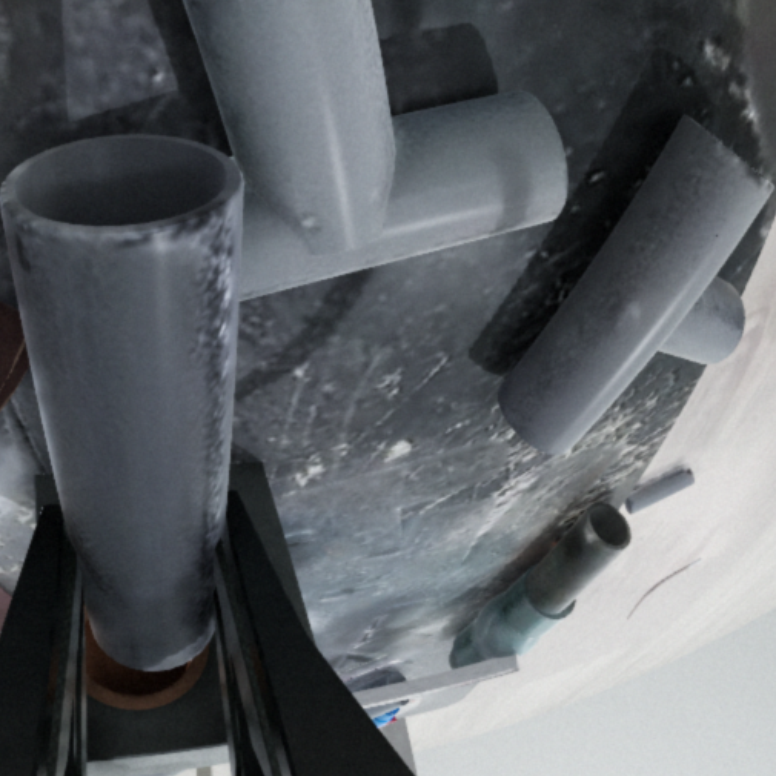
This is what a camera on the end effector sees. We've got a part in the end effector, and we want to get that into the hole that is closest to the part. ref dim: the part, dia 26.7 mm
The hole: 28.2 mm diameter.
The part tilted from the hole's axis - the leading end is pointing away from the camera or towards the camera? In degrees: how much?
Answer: 3 deg towards
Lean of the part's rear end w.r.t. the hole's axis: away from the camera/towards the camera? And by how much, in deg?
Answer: 3 deg away
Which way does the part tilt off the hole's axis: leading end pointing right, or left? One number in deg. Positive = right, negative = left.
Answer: 9
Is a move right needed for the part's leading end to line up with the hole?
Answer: no
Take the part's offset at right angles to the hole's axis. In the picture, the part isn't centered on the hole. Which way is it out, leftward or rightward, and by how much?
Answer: Rightward, 2.7 mm
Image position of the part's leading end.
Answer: (153, 615)
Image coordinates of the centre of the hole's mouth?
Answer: (134, 638)
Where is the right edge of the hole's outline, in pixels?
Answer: (194, 652)
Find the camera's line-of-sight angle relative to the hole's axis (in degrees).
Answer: 21
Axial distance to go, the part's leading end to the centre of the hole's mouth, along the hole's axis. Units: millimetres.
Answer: 15.4 mm
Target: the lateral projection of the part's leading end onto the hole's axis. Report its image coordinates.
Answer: (140, 613)
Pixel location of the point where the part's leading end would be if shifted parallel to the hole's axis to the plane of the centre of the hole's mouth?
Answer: (146, 640)
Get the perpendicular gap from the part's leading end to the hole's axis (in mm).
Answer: 2.7
